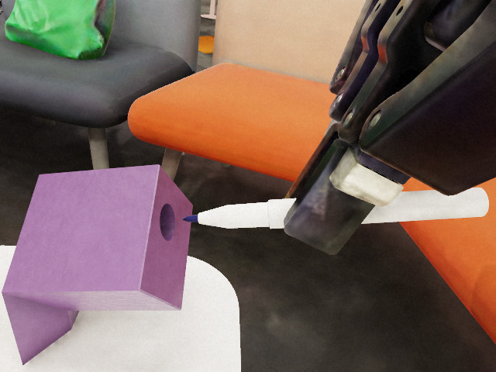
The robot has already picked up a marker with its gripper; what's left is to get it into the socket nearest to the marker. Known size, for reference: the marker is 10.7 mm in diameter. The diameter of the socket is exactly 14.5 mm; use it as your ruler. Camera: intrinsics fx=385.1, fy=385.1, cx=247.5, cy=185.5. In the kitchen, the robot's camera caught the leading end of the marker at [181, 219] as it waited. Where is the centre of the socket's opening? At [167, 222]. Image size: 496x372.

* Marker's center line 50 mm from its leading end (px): [313, 211]
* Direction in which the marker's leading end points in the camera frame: [-0.99, 0.07, 0.10]
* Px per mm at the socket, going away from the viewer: 1.1
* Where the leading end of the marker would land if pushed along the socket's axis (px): [164, 220]
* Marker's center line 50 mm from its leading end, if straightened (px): [313, 212]
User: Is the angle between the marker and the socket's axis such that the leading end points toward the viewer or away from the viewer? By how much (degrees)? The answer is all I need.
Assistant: Toward, 6°
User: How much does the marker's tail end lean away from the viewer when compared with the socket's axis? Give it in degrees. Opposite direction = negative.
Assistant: 6
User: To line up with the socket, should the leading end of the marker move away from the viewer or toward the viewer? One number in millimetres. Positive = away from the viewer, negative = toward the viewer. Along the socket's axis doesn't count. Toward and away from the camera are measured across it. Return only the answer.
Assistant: 2.7
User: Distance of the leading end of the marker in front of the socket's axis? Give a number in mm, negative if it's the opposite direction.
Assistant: 2.7
